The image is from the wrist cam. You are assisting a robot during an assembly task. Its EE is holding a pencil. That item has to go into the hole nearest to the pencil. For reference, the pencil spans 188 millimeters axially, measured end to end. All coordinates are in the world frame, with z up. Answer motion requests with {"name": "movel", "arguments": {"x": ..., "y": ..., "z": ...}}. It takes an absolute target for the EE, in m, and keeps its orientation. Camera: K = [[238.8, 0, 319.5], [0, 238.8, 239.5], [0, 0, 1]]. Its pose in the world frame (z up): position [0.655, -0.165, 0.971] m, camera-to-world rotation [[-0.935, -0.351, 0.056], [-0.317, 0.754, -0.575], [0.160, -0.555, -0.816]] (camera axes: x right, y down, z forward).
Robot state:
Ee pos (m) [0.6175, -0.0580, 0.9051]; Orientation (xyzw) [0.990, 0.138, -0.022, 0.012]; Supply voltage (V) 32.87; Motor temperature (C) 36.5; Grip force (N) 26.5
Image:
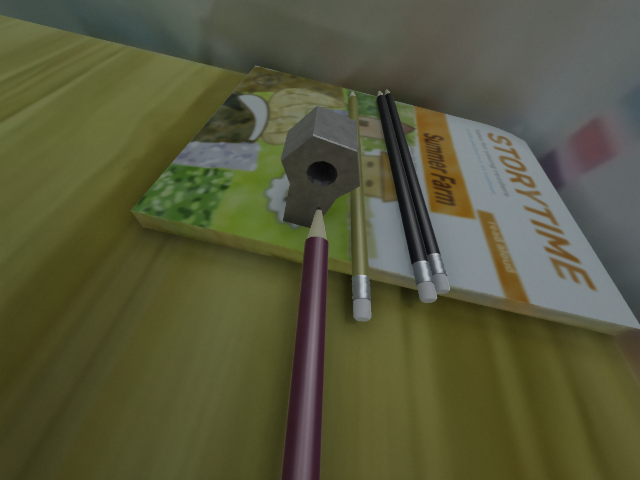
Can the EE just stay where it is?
{"name": "movel", "arguments": {"x": 0.6175, "y": -0.0580, "z": 0.9051}}
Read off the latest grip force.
26.5 N
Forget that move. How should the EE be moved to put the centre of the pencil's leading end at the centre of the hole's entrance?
{"name": "movel", "arguments": {"x": 0.6207, "y": -0.0683, "z": 0.9088}}
